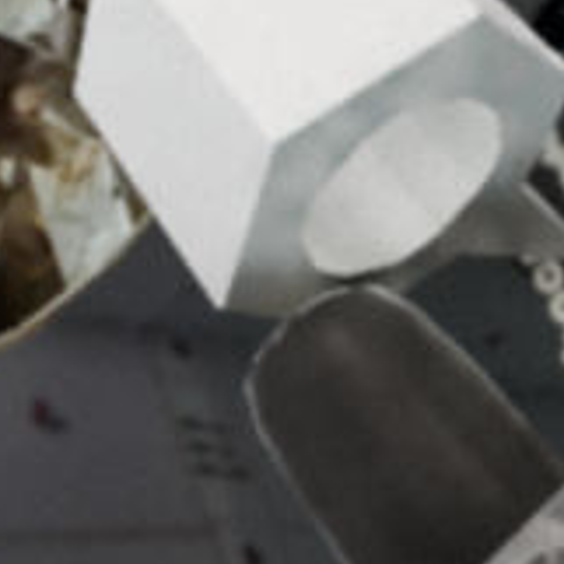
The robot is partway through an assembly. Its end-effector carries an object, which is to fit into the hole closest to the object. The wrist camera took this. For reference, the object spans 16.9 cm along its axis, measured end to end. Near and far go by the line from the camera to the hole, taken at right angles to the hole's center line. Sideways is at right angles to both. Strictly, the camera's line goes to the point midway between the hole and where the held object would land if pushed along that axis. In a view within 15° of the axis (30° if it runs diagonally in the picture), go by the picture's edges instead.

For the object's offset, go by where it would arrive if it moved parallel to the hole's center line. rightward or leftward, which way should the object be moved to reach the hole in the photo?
rightward

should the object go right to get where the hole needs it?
yes

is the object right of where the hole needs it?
no

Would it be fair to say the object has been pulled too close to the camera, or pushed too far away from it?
pushed

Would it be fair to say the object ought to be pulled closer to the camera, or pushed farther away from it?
pulled

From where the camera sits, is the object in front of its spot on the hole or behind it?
behind

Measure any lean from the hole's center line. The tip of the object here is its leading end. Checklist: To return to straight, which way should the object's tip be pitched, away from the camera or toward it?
The tip should be pitched 11° away from the camera.

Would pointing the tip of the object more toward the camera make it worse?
Yes

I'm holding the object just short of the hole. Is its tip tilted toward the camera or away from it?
Toward the camera.
